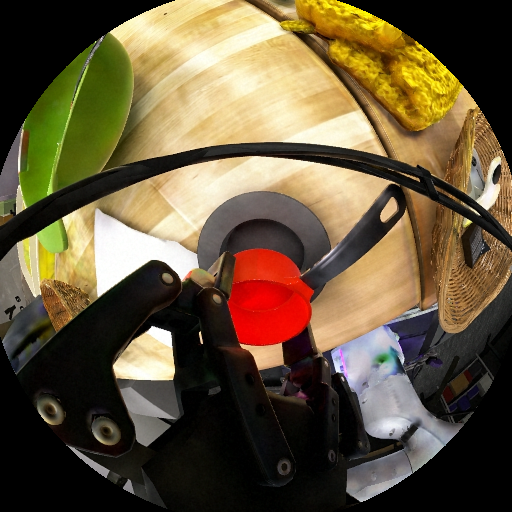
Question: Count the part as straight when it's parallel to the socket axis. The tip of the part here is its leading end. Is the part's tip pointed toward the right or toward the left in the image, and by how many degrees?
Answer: Toward the left, 10°
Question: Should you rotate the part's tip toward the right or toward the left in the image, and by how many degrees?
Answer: Toward the right, 10°
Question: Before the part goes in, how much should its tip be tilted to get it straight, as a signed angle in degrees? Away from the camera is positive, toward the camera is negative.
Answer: +11°
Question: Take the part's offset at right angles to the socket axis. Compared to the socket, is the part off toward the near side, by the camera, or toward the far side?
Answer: Toward the far side, 12 mm.
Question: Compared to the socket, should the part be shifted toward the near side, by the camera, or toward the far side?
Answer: Toward the near side, 12 mm.
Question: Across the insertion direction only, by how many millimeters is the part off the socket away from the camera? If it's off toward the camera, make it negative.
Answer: +12 mm
